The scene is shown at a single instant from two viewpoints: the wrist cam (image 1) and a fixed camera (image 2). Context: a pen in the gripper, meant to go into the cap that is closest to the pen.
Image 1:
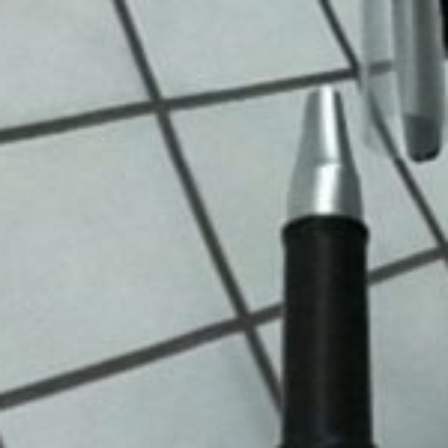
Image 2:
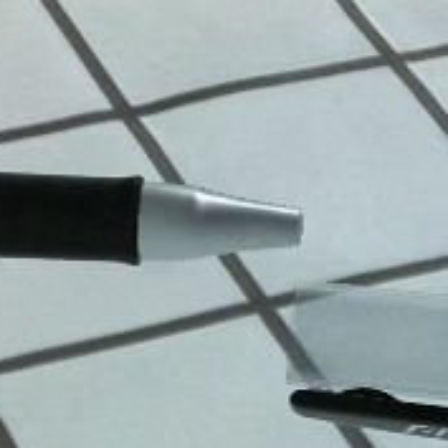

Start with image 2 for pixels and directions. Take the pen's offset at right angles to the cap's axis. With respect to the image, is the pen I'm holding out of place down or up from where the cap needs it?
up

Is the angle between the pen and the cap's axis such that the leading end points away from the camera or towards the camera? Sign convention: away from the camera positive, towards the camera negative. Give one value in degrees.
0.0

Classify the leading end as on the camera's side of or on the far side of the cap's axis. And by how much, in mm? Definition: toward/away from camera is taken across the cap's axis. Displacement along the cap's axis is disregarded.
far side, 8.6 mm

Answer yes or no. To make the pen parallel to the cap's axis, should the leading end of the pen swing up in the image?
no

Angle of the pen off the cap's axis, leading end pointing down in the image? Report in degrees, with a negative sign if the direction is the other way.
-3.0

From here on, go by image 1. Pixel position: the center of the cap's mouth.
(406, 137)

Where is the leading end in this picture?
(324, 94)

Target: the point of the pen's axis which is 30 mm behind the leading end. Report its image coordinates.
(326, 377)

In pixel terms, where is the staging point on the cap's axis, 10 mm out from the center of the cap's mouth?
(410, 217)

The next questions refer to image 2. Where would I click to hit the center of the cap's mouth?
(292, 332)

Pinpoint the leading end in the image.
(302, 227)

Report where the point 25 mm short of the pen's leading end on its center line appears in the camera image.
(40, 216)

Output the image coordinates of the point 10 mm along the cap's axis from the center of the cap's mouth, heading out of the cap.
(184, 322)

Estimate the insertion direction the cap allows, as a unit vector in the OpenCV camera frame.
[0.99, 0.10, -0.08]

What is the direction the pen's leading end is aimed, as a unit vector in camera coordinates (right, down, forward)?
[1.00, 0.05, -0.08]

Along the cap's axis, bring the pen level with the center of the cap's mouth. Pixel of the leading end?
(306, 228)

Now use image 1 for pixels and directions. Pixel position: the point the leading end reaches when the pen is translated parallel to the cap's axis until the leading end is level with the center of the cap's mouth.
(324, 90)
